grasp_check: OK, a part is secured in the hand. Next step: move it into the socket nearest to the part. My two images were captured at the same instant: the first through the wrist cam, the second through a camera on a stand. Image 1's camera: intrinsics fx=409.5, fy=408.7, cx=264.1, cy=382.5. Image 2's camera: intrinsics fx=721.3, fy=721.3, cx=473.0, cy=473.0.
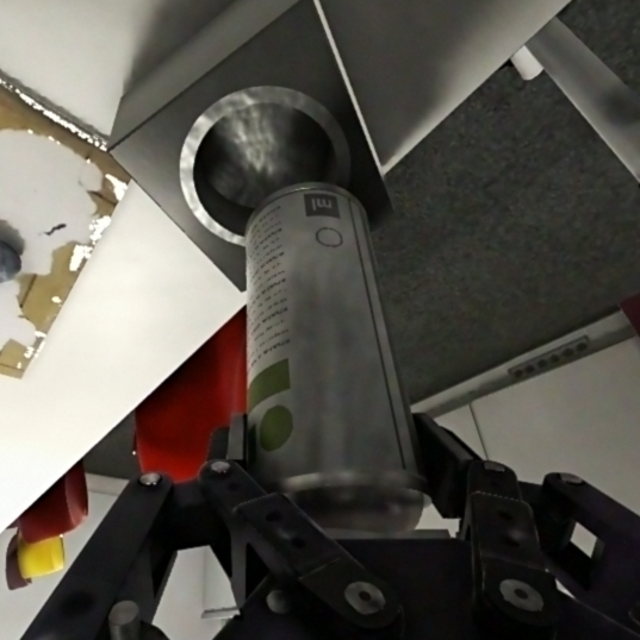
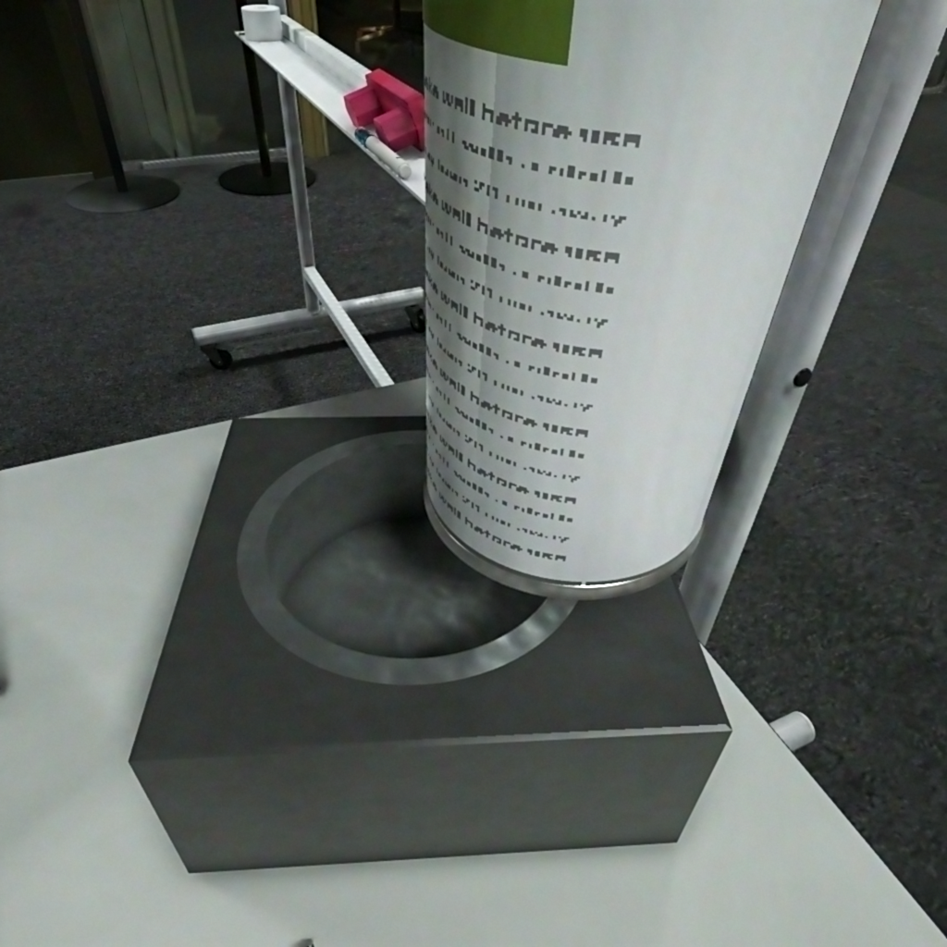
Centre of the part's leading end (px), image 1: (306, 238)
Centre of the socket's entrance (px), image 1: (265, 181)
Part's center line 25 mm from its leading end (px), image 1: (309, 272)
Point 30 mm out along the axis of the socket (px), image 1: (268, 221)
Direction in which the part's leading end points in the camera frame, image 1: [-0.03, -0.86, 0.51]
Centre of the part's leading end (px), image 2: (562, 490)
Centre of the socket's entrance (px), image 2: (416, 534)
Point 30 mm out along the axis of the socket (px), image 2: (414, 432)
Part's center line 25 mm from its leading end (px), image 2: (576, 404)
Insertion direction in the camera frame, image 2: [-0.03, 0.76, 0.65]
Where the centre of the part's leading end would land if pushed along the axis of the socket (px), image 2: (558, 518)
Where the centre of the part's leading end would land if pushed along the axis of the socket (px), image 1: (304, 227)

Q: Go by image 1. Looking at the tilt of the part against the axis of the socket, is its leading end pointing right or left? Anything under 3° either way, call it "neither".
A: neither

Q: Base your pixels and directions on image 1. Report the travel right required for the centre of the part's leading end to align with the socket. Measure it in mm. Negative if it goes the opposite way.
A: -17.5

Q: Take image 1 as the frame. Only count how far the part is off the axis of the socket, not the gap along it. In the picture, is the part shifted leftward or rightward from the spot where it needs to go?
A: It's shifted rightward.

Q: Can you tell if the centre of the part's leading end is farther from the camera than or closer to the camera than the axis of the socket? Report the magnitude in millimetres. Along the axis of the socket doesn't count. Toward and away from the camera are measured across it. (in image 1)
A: 30.2 mm farther

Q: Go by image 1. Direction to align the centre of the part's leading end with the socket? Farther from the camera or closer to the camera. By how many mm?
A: 30.2 mm closer

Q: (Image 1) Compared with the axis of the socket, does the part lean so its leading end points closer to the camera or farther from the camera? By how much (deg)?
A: 0°

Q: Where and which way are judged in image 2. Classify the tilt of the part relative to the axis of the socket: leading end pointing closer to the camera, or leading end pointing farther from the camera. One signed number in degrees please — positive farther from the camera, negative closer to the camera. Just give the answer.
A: 1
